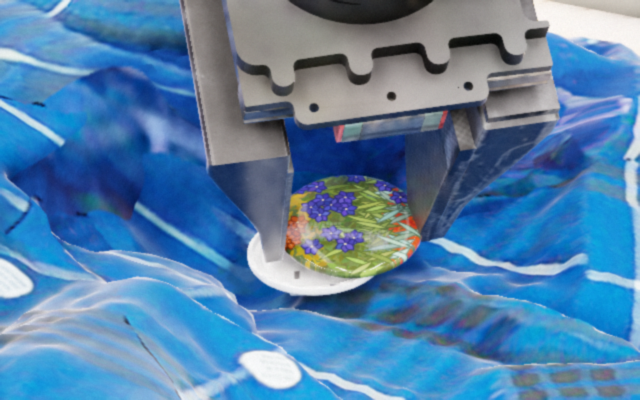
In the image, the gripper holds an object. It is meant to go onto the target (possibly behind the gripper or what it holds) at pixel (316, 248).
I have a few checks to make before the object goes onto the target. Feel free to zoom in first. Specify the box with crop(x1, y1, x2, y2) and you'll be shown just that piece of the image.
crop(220, 30, 570, 380)
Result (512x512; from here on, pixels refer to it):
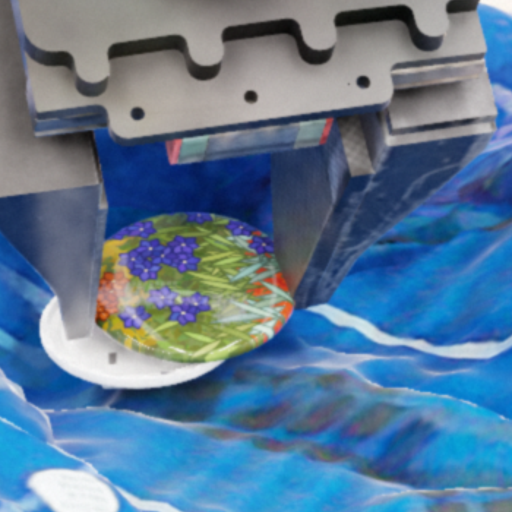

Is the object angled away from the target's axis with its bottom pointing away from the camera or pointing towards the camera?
Away

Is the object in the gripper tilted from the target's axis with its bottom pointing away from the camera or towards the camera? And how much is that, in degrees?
Away, 10°

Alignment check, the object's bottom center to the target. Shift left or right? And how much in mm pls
Left, 10.3 mm

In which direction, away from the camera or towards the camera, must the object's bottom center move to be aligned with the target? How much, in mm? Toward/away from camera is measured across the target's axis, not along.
Towards, 1.9 mm

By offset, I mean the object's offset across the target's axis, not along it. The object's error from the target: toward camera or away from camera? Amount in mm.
Away from camera, 1.9 mm.

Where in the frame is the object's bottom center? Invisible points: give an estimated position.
(190, 290)

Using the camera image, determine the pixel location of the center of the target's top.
(141, 319)

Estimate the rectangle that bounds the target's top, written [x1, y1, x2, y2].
[38, 264, 243, 377]

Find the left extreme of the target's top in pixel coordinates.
(38, 324)

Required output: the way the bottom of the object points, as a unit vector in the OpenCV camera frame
[0.00, 0.74, 0.67]

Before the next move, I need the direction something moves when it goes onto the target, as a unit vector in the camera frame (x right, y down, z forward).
[0.05, 0.85, 0.53]

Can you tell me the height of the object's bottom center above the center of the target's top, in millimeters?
5.1 mm

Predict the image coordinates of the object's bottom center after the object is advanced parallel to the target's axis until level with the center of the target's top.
(191, 311)
